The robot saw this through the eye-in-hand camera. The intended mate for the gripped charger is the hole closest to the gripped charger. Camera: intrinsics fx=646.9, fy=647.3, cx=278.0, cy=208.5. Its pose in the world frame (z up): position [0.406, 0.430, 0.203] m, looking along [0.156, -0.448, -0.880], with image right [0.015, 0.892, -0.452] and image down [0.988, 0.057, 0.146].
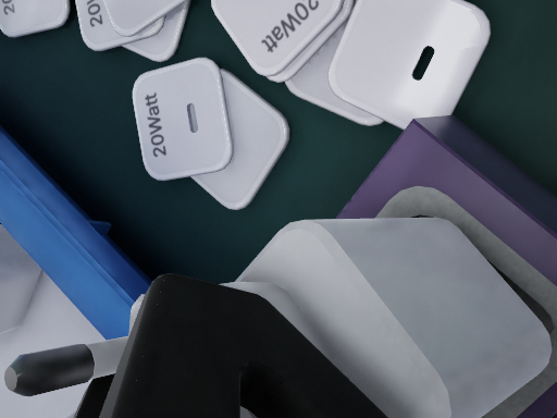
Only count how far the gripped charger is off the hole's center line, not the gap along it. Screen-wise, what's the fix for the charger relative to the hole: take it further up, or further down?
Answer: Take it further down on the screen.
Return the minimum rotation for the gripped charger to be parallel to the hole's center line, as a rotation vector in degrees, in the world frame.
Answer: [-11, 8, 0]
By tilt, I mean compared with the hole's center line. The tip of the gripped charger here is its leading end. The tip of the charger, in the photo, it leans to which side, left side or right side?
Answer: right
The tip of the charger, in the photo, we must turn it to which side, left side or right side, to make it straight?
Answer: left
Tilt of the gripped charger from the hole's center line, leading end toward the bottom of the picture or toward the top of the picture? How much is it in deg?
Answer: 7.6° down
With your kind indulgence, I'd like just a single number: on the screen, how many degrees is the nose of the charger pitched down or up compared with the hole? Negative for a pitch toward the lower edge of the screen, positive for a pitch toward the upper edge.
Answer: -7.6°
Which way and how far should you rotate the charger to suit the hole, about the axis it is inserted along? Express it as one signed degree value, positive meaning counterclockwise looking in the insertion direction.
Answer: +4.9°
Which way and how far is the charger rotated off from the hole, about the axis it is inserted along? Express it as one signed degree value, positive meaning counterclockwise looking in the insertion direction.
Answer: -4.9°
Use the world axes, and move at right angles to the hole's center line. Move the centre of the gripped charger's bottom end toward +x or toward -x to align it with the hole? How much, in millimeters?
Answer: 2 mm +x
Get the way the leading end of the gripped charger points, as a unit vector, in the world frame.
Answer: [0.14, 0.18, -0.97]
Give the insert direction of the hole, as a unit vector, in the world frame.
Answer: [0.00, 0.00, -1.00]
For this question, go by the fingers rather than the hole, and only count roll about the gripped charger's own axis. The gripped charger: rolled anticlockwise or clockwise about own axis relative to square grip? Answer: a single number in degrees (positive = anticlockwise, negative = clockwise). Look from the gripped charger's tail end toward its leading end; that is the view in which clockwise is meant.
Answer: -5.9
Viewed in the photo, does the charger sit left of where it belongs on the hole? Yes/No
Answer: No
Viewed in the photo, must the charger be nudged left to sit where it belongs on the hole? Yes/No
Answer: Yes
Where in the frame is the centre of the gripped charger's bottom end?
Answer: (434, 330)
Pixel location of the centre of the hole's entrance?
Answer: (431, 328)
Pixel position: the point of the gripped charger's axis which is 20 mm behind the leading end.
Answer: (382, 348)
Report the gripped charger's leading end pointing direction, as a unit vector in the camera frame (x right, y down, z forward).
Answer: [0.61, 0.00, 0.80]
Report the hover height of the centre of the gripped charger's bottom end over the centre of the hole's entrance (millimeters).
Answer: 5
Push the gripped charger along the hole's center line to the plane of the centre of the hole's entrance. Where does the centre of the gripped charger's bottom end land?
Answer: (440, 321)
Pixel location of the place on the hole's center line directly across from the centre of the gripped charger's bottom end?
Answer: (424, 336)
